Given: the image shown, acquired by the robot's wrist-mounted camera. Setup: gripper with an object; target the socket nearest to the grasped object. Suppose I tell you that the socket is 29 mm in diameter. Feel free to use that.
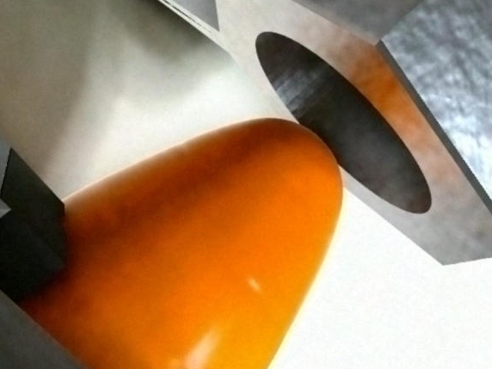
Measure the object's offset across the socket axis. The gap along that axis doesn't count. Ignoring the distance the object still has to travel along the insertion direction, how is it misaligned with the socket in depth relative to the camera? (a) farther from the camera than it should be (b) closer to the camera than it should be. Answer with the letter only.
a
